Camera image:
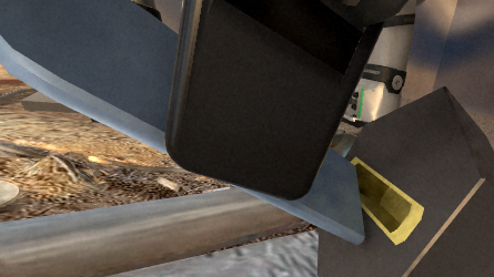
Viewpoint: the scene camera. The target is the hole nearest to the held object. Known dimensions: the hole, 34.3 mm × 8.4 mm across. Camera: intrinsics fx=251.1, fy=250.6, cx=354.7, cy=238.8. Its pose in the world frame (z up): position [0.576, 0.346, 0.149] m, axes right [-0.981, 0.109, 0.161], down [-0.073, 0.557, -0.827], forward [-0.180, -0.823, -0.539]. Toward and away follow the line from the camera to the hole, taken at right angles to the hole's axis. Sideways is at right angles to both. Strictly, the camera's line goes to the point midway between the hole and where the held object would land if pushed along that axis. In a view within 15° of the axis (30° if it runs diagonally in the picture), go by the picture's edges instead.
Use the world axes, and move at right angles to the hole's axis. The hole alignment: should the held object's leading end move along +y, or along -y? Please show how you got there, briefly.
Move down in the image ≈ -4.6 mm, along [0.38, 0.30, -0.88]
Move farther from the camera ≈ -3.1 mm, along [0.33, -0.93, -0.17]
y: -4.6 × 0.3 + -3.1 × -0.93 = 1.5 mm
So: +y
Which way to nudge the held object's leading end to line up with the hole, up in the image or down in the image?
up
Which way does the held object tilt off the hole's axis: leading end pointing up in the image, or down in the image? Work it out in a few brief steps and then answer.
Leading end at (355, 201)
50 mm back along its center line: (147, 71)
If it were straight, that would be at (141, 89)
The difference has a component of 18.3 px up in the image
At about 5.87 px/mm, that's 18.3 / 5.87 = 3.1 mm
Its back end leans asin(3.1 / 50) = 4° that way, so its leading end points down in the image
So: down
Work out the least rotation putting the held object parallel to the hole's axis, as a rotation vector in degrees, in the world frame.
[-1, 4, 0]
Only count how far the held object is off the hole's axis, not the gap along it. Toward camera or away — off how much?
3.1 mm away from the camera.
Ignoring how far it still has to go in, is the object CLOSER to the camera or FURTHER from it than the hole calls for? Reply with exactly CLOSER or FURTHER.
FURTHER
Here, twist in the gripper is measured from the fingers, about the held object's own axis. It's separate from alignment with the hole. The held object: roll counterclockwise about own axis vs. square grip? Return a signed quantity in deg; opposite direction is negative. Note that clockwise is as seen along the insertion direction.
-18
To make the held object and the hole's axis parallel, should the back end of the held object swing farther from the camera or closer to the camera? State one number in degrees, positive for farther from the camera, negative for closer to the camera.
1
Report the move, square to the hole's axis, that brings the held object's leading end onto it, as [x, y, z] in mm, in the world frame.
[-2.8, 1.5, 4.6]
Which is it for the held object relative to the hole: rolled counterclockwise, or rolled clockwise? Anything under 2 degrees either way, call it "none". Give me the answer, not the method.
clockwise
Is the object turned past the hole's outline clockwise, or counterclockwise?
clockwise
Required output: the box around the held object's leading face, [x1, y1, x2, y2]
[347, 166, 364, 245]
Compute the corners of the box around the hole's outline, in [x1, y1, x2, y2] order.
[343, 161, 414, 235]
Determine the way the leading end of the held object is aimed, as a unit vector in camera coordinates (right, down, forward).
[0.71, 0.35, 0.60]
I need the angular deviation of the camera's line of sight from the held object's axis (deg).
57 degrees
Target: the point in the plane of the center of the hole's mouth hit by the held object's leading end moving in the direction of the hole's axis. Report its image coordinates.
(359, 203)
